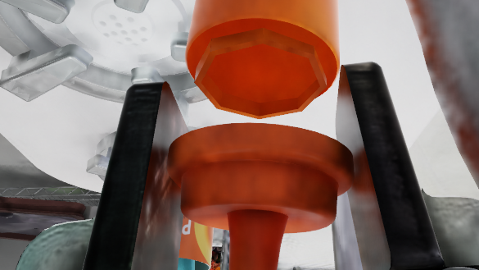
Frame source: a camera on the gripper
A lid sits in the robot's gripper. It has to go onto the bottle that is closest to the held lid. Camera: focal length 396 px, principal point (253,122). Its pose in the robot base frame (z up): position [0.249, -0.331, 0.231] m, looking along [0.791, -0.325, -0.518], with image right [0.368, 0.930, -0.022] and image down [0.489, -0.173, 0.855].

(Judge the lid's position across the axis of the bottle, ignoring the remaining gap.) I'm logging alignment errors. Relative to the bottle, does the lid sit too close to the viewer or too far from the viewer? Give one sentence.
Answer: It sits too close to the viewer.
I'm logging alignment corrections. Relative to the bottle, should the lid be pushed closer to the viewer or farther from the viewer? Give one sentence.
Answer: It should be pushed farther from the viewer.
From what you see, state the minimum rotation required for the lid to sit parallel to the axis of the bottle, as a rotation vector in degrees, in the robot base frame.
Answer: [-2, -5, 0]
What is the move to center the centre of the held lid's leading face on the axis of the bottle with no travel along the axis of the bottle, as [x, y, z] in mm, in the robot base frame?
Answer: [1.9, -1.1, 0.0]
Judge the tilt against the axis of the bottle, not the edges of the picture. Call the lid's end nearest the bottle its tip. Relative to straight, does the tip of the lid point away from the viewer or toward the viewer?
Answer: toward
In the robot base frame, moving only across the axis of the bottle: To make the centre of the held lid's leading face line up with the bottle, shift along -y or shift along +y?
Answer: -y
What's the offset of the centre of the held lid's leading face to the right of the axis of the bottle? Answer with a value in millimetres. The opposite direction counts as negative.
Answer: +0.3
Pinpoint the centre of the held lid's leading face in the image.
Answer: (260,158)
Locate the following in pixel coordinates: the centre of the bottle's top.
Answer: (259,85)
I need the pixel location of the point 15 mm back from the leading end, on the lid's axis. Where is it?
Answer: (258,237)
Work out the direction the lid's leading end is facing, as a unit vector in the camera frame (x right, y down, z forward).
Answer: [0.03, -0.90, 0.44]
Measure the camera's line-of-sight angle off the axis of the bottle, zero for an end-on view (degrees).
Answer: 53 degrees
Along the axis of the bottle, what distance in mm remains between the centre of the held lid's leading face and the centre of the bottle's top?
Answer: 19.1 mm
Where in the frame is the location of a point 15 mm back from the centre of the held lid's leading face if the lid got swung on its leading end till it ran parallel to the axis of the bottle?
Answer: (259,235)
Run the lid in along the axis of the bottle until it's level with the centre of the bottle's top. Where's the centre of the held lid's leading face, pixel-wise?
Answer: (261,79)
